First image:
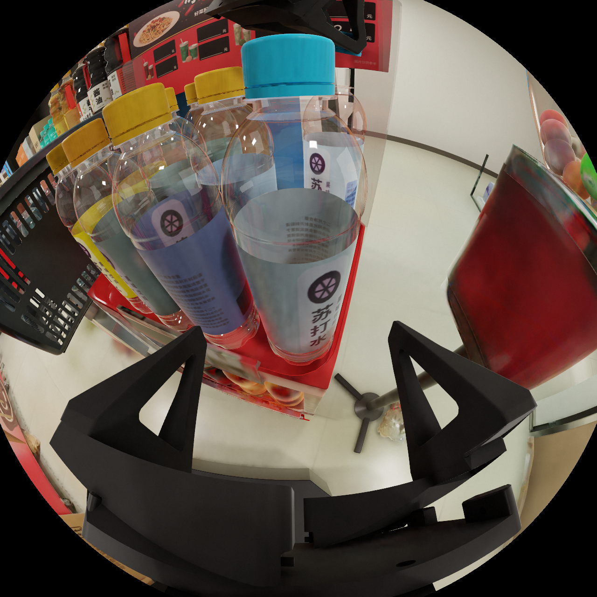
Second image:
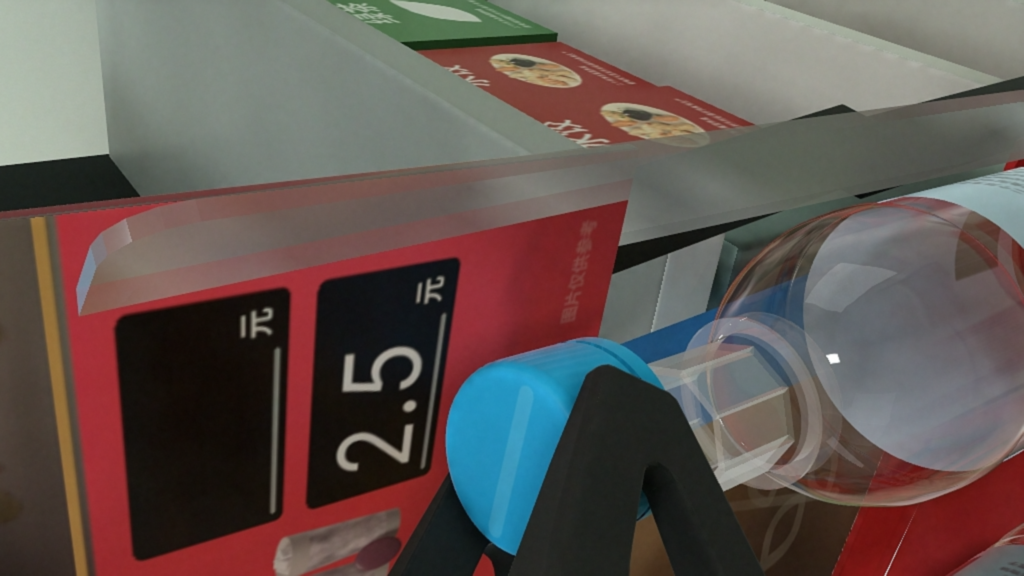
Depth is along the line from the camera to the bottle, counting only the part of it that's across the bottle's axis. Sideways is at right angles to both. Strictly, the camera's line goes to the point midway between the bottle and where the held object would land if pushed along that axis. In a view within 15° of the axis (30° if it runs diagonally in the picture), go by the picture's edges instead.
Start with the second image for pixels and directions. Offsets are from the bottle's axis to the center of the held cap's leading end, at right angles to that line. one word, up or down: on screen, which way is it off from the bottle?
up

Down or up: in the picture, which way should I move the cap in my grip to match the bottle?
down

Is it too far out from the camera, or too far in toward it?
Too far in toward the camera, 4 mm.

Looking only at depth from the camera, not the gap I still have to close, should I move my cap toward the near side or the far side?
Toward the far side.

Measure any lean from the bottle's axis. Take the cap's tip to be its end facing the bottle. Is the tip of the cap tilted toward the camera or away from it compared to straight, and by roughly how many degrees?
Away from the camera, 13°
